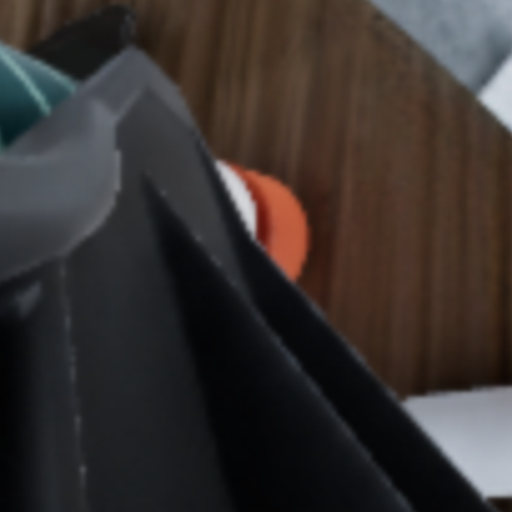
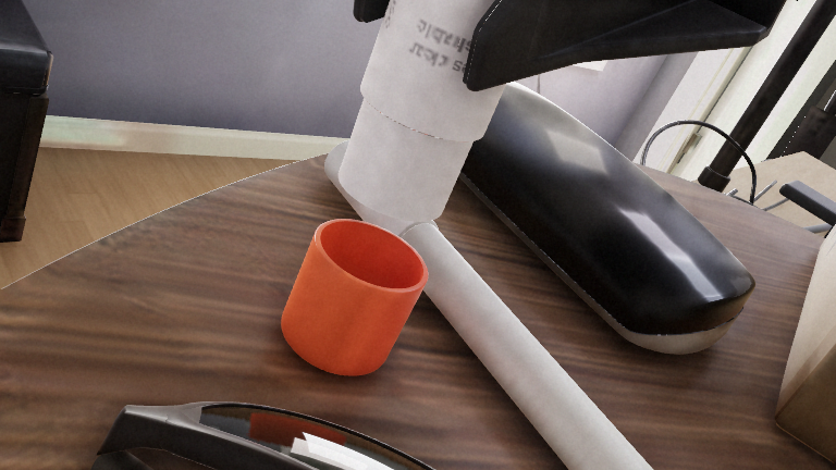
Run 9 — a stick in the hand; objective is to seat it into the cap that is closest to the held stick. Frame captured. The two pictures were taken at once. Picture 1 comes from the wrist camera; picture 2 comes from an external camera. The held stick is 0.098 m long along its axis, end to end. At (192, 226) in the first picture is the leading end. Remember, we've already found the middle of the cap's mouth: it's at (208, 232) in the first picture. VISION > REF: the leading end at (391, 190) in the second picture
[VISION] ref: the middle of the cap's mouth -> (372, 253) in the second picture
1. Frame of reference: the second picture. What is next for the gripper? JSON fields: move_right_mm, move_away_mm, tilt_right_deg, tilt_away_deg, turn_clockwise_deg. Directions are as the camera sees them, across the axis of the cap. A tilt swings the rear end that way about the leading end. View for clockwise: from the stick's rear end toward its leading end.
{"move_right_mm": 2.0, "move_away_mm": -2.1, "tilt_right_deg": 3, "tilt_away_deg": 1, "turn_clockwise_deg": 0}
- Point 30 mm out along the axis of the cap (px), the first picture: (136, 224)
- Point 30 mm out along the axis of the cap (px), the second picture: (427, 134)
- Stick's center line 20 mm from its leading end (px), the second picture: (424, 106)
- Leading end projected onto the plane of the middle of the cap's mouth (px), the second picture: (366, 245)
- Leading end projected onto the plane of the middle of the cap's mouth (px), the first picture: (222, 230)
